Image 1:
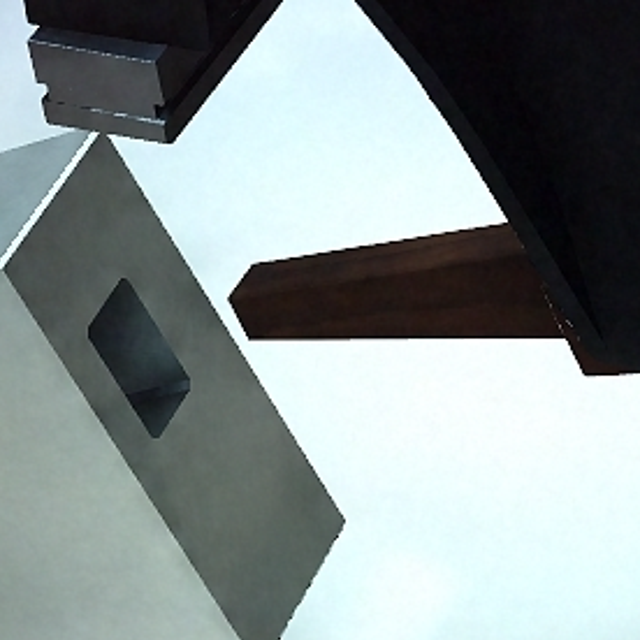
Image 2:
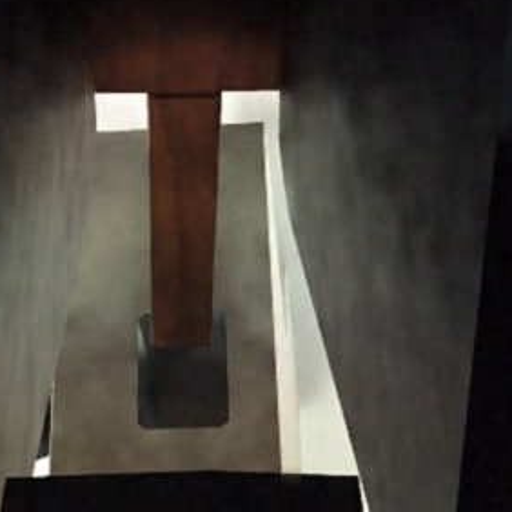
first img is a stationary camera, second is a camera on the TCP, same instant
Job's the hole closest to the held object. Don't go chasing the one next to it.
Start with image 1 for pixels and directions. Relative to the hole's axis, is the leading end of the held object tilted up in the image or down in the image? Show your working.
Leading end at [248, 302]
30 mm back along its center line: [505, 281]
If it were straight, that would be at [504, 236]
The difference has a component of 44.0 px down in the image
At about 10.73 px/mm, that's 44.0 / 10.73 = 4.1 mm
Its tail end leans asin(4.1 / 30) = 8° that way, so its leading end points up in the image
Final answer: up
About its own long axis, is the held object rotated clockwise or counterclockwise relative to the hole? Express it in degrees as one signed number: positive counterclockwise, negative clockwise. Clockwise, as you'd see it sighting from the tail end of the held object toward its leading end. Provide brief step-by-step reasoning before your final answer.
Across its leading end, its midline runs from [236, 279] to [260, 325]
Matched to the hole, that would run from [236, 278] to [260, 325]
So it's rolled about 1° counterclockwise
Final answer: +1
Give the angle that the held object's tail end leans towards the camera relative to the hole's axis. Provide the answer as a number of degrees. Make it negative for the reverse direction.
+2
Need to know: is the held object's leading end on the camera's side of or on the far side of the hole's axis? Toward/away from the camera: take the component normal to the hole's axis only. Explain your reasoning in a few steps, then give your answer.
Image 1: leading end at [248, 302], hole at [139, 358]
Image 2: leading end at [181, 326], hole at [182, 368]
Let g be the gap along the axis, d the offset away from image 1's camera, and s the offset downward in image 1
s ≈ -2.7 mm
In image 1 it looks 11.5 mm out along the axis: 0.8 g + 0.59 d = 11.5
In image 2 it looks 0.7 mm across the axis (right is positive): -0.78 d + 0.62 s = 0.7
Solving: g = 16.6 mm, d = -3.0 mm
Final answer: camera's side
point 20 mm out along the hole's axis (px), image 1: [300, 318]
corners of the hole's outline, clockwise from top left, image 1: [124, 273], [193, 384], [155, 443], [84, 332]
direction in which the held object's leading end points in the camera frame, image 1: [-0.83, 0.05, 0.56]
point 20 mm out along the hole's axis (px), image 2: [162, 276]
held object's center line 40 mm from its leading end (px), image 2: [182, 48]
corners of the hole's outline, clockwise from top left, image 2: [138, 314], [225, 310], [229, 426], [137, 429]
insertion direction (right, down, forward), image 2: [0.17, 0.61, 0.78]
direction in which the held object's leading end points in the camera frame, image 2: [0.06, 0.69, 0.72]
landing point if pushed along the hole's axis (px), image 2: [196, 400]
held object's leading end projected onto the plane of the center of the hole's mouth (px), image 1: [115, 336]
